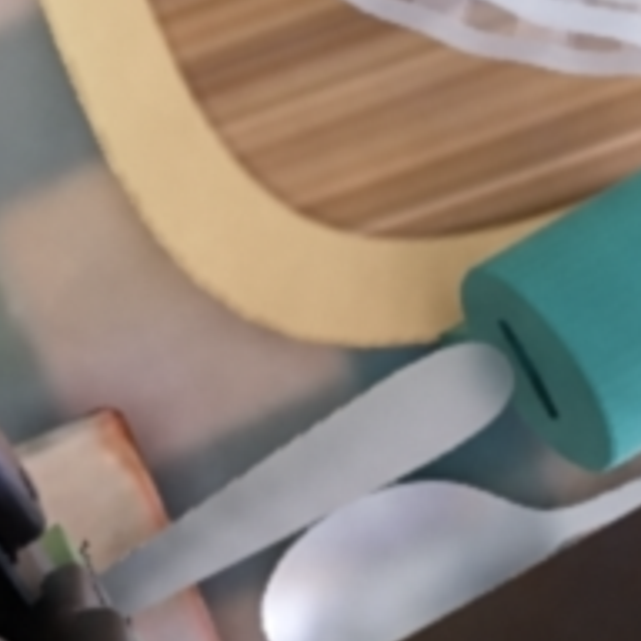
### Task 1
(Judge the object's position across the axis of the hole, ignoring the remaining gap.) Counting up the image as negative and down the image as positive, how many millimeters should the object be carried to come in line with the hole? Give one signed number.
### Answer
+3.0 mm
